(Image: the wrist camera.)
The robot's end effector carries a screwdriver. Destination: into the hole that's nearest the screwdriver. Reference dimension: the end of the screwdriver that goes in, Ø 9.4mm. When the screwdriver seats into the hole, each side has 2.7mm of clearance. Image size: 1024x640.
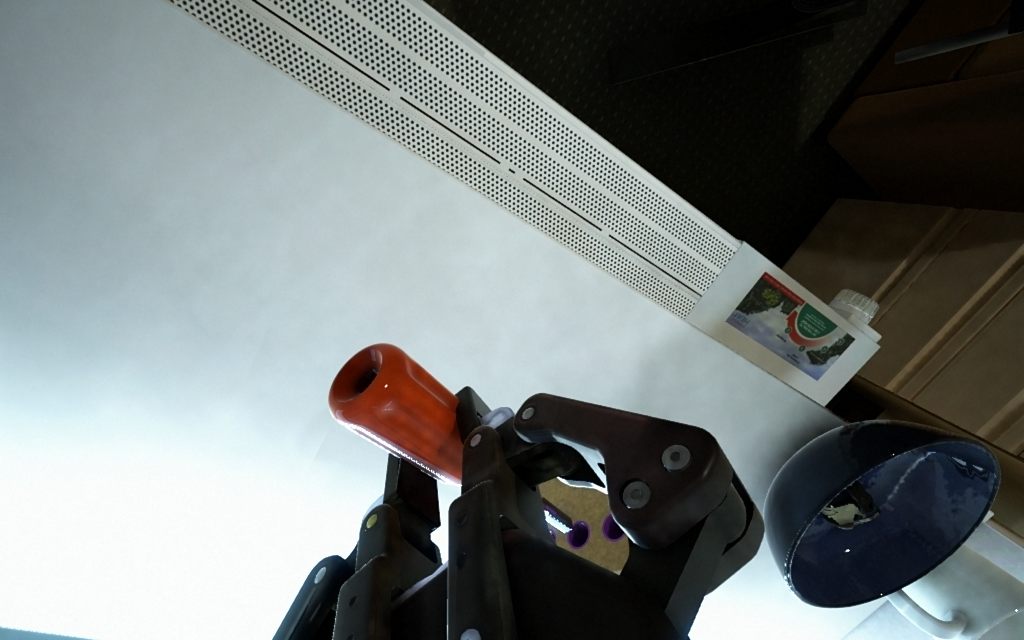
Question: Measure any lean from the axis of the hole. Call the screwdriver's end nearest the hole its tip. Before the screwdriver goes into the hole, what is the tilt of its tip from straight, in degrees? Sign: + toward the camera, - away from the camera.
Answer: -17°

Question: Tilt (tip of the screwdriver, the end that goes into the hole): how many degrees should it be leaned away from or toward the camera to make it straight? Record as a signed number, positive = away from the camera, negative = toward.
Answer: -17°

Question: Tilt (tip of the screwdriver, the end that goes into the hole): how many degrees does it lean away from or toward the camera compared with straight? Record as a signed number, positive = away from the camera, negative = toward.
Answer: 17°

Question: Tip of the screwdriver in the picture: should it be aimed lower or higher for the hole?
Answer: lower

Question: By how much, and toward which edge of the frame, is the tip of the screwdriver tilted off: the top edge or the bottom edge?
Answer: 2° toward the top edge

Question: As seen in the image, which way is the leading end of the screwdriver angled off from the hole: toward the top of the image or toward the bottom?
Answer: top
